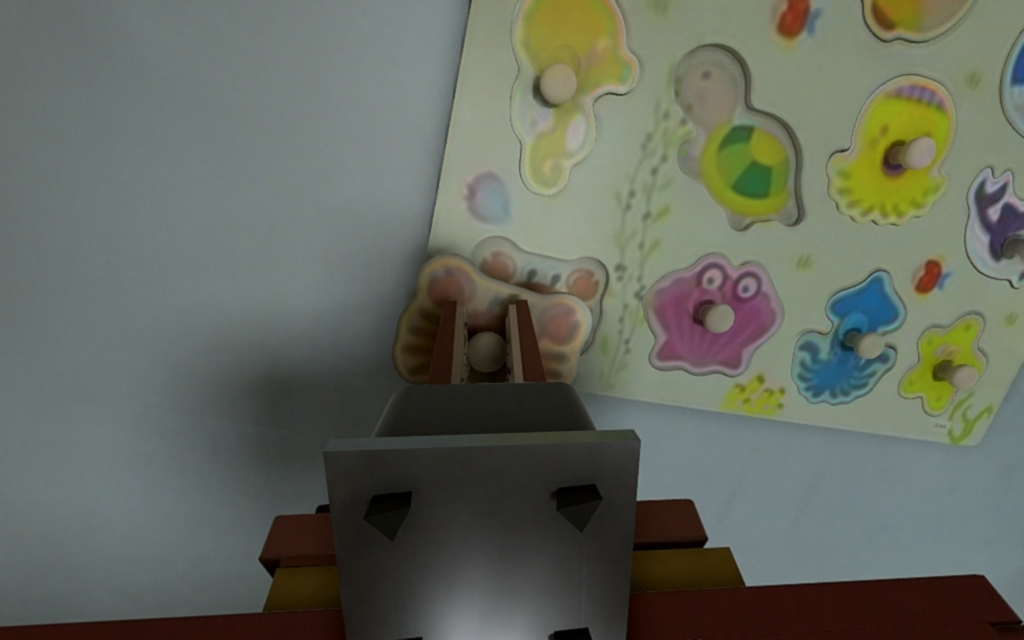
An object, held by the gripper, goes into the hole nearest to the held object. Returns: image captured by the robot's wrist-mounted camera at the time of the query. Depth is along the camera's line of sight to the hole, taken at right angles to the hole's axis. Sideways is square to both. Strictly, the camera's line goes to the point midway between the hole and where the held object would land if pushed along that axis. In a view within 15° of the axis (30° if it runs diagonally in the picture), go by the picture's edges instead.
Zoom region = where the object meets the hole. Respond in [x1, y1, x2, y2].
[270, 190, 720, 640]
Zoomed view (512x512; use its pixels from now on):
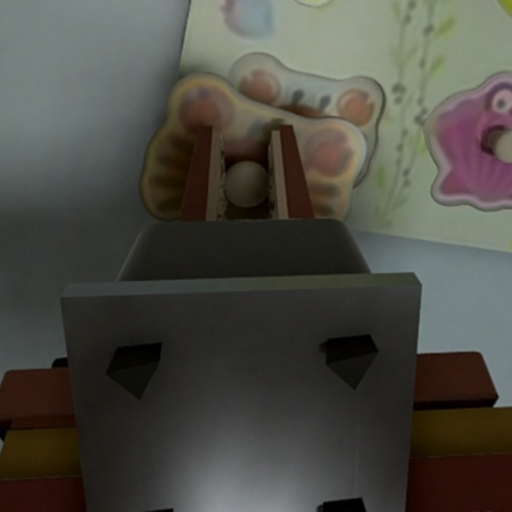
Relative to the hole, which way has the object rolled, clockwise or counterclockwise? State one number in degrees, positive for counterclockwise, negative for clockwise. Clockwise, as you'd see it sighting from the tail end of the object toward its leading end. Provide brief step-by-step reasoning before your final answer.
Across its leading end, its midline runs from (151, 134) to (350, 200)
Matched to the hole, that would run from (149, 144) to (353, 191)
So it's rolled about 6° clockwise
Answer: -6
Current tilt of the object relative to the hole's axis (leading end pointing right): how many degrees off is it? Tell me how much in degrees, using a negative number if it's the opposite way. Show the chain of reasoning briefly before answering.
Leading end at (253, 168)
10 mm back along its center line: (254, 178)
If it were straight, that would be at (257, 180)
The difference has a component of 2.3 px left
At about 3.77 px/mm, that's 2.3 / 3.77 = 0.6 mm
Its tail end leans asin(0.6 / 10) = 3° that way, so its leading end points right
Answer: 3
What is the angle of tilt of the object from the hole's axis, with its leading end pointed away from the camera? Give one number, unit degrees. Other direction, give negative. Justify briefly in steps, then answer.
Leading end at (253, 168)
10 mm back along its center line: (254, 178)
If it were straight, that would be at (257, 180)
The difference has a component of 2.6 px towards the camera
At about 3.54 px/mm, that's 2.6 / 3.54 = 0.7 mm
Its tail end leans asin(0.7 / 10) = 4° that way, so its leading end points away from the camera
Answer: 4
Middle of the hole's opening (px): (300, 127)
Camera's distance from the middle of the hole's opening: 17.4 cm
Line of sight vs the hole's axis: 18°
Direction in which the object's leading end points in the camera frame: [-0.06, -0.24, 0.97]
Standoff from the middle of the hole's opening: 31.0 mm
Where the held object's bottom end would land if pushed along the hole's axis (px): (244, 140)
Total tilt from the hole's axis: 6°
